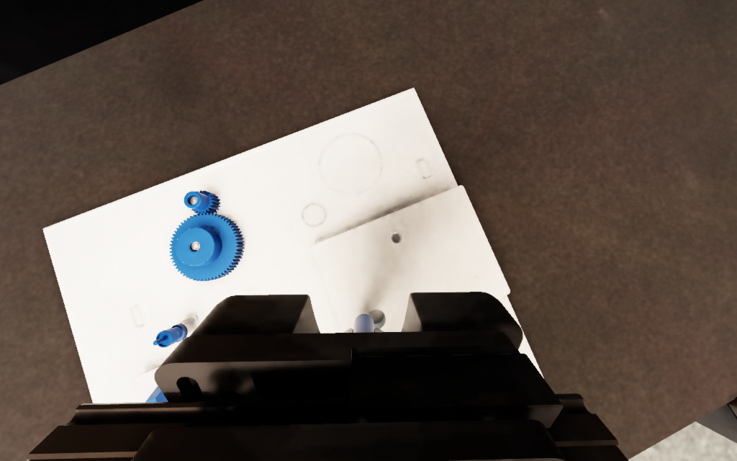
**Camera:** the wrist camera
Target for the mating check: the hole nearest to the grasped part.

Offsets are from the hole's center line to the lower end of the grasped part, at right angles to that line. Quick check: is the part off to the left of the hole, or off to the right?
It's off to the left.

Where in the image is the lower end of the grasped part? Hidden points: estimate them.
(363, 323)

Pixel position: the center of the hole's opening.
(375, 319)

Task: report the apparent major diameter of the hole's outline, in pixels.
20

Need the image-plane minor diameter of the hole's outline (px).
20

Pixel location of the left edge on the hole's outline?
(365, 319)

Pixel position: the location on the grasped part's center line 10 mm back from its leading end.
(363, 328)

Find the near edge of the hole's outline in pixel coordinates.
(375, 308)

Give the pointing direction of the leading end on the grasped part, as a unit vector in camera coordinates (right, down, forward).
[-0.02, 0.07, 1.00]

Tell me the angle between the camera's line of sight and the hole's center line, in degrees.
18

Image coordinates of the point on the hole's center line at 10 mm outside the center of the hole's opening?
(376, 323)

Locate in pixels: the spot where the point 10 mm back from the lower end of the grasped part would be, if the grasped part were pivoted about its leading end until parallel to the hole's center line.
(363, 328)

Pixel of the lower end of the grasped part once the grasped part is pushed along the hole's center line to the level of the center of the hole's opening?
(364, 319)
